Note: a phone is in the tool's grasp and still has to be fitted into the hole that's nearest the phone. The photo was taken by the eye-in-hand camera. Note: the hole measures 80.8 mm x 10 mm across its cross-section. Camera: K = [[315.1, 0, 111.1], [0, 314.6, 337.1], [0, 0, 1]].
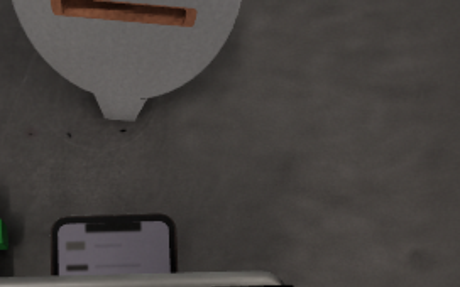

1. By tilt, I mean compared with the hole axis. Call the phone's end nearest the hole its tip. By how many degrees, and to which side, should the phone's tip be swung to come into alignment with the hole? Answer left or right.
7 degrees, right

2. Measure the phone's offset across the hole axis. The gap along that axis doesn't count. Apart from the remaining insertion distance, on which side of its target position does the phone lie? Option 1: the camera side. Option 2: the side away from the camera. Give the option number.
2

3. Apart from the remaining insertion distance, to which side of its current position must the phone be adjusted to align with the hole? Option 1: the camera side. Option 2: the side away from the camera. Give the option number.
1

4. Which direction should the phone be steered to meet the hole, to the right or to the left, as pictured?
It should be steered to the left.
